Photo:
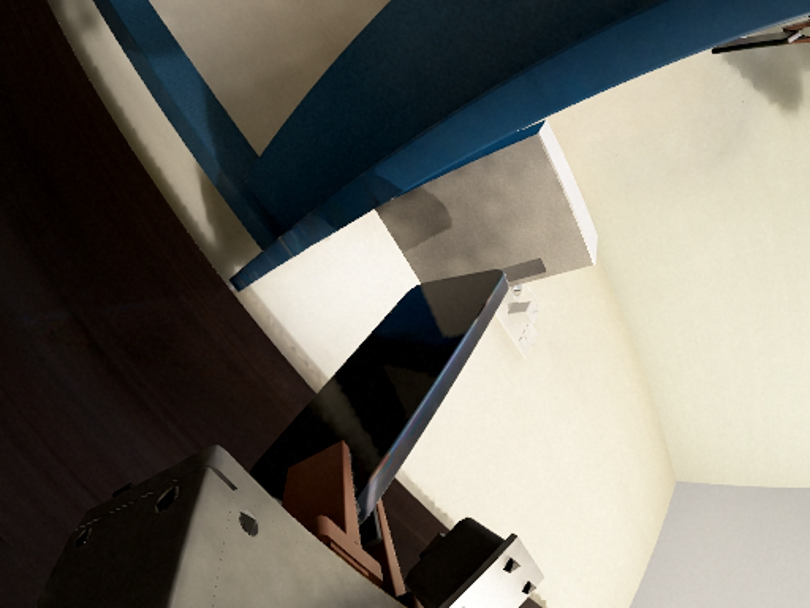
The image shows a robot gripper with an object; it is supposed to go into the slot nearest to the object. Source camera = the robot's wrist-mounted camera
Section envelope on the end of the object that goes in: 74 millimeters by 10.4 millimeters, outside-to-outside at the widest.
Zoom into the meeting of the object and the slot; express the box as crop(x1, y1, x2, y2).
crop(280, 130, 660, 510)
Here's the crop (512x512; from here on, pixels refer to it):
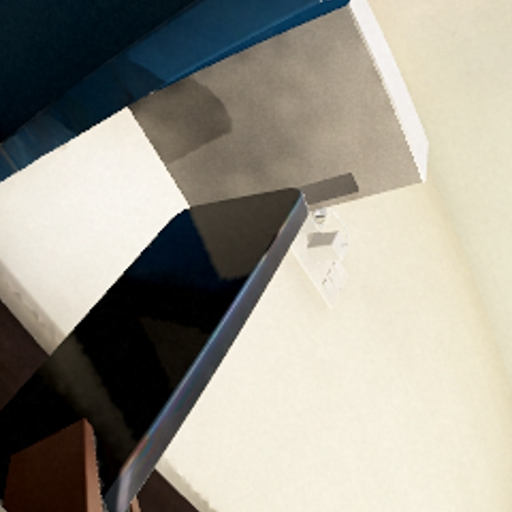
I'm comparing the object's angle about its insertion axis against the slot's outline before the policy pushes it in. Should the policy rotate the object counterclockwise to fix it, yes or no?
Yes.
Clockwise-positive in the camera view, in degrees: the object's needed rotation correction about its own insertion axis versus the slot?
-3°
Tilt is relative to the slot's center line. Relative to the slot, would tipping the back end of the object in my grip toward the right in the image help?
Yes
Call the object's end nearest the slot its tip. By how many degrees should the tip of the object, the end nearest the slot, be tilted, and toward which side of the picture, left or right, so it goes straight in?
5° to the left
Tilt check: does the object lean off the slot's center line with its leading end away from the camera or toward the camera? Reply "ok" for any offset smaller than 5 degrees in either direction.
ok
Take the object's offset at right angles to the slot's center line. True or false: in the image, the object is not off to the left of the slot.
False
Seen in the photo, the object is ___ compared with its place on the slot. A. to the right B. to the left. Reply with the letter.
B
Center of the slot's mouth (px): (287, 200)
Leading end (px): (243, 205)
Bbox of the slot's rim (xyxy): [221, 172, 360, 225]
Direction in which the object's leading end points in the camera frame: [0.50, -0.57, 0.65]
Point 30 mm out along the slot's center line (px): (270, 236)
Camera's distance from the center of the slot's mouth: 27.3 cm
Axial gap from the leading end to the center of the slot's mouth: 19 mm
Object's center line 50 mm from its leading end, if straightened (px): (204, 272)
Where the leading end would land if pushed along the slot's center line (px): (255, 185)
